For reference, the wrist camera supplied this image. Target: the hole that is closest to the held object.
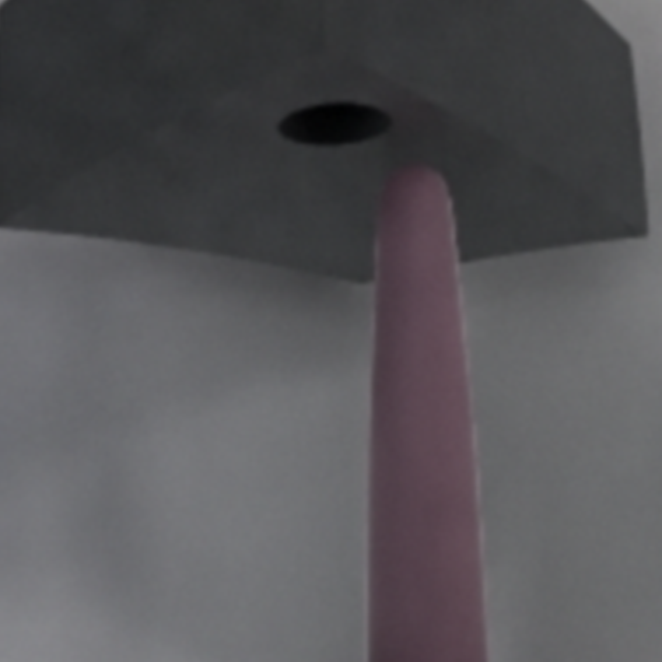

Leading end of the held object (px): [413, 169]
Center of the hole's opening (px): [335, 125]
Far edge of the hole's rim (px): [338, 145]
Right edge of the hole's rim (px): [393, 121]
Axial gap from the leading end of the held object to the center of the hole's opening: 3 mm
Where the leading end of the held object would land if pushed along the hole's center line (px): [412, 139]

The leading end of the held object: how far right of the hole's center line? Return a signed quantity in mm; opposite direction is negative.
6

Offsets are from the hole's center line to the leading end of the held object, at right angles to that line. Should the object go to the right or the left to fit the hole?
It should go to the left.

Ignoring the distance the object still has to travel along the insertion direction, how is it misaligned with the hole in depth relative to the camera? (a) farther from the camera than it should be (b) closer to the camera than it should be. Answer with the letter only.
a

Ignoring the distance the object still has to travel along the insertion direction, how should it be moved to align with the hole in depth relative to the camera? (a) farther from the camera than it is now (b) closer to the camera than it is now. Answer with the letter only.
b

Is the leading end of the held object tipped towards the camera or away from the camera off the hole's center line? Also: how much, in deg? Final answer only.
Away, 1°
